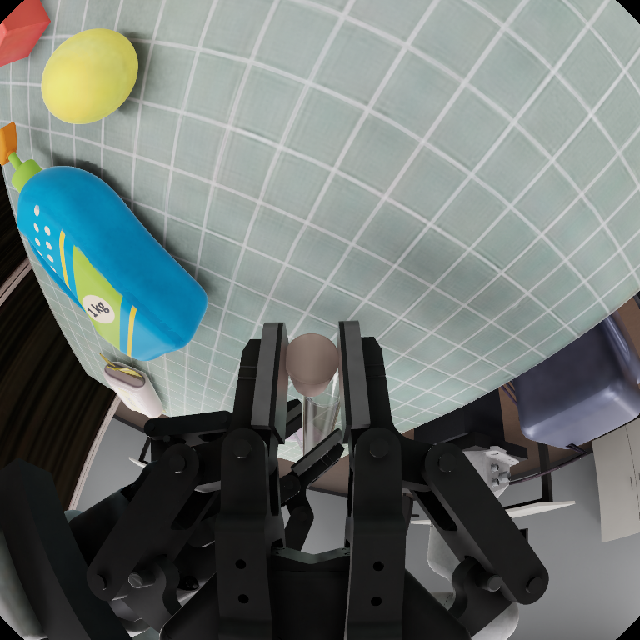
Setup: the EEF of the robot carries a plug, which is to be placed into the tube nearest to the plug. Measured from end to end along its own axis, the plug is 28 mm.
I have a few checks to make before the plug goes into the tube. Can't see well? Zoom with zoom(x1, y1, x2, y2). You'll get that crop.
zoom(230, 320, 360, 450)
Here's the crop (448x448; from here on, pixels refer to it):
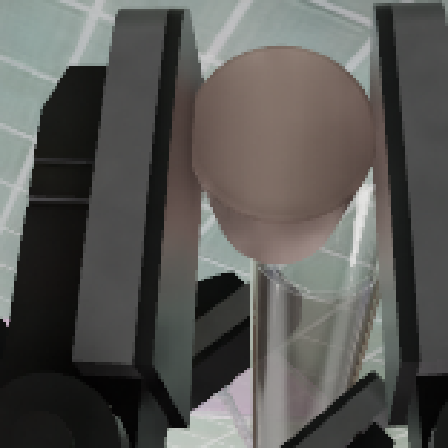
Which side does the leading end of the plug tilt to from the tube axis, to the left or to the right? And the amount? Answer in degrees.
1 degree left
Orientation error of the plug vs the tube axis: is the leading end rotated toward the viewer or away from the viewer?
away
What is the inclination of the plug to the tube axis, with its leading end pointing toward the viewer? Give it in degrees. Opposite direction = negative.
-11
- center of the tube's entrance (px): (323, 230)
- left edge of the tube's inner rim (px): (258, 224)
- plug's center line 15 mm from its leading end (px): (279, 169)
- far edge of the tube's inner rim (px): (327, 174)
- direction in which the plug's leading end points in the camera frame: [-0.05, 0.47, 0.88]
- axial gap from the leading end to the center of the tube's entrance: 4.5 mm
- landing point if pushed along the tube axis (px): (276, 223)
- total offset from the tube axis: 6.1 mm
